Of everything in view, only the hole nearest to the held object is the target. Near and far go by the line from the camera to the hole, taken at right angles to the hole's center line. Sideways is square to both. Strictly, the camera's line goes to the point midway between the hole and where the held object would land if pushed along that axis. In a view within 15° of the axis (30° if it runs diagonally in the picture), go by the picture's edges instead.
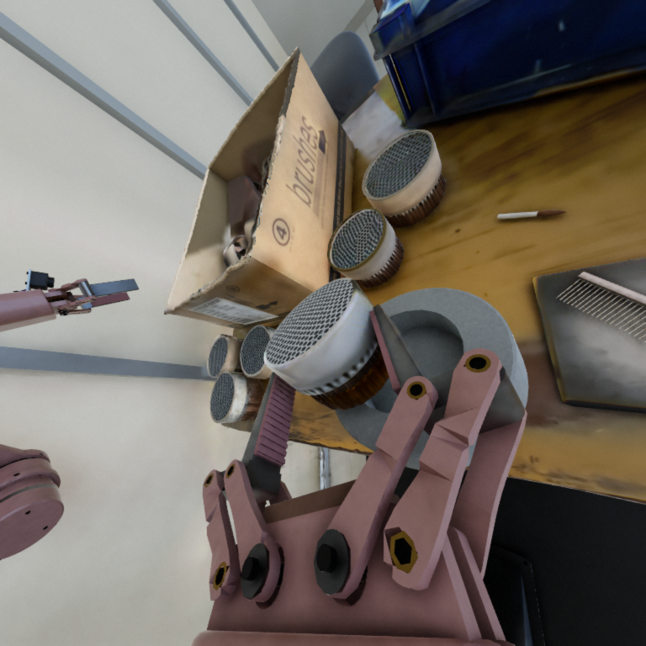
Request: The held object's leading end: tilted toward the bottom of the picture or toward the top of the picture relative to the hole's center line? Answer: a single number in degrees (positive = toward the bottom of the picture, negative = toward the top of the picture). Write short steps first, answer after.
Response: Leading end at (353, 366)
50 mm back along its center line: (312, 324)
If it were straight, that would be at (310, 331)
The difference has a component of 6.2 px toward the top of the picture
At about 1.44 px/mm, that's 6.2 / 1.44 = 4.3 mm
Its tail end leans asin(4.3 / 50) = 5° that way, so its leading end points toward the bottom of the picture
Answer: +5

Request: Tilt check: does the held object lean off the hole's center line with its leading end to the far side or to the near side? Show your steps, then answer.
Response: If it were straight, the held object would be seen about 48° from end-on
It's seen about 52° from end-on
Its tail end leans 52 - 48 = 4° to the far side, so its leading end points to the near side
Answer: near side

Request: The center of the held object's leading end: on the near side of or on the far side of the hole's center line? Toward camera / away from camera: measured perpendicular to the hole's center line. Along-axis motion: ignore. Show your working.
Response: Leading end at (353, 366), hole at (398, 355)
Gap along the axis ≈ 4.8 mm
Pushed straight in, it lands at (356, 369)
Its miss has a component of 21.0 px to the far side
Scale that way ≈ 0.99 px/mm
Offset = 21.0 / 0.99 = 21.2 mm
Answer: far side

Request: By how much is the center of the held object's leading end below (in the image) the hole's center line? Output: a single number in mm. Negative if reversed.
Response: +28.6
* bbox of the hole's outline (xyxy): [351, 310, 463, 413]
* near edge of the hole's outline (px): (447, 391)
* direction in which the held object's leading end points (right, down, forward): [0.63, 0.67, 0.40]
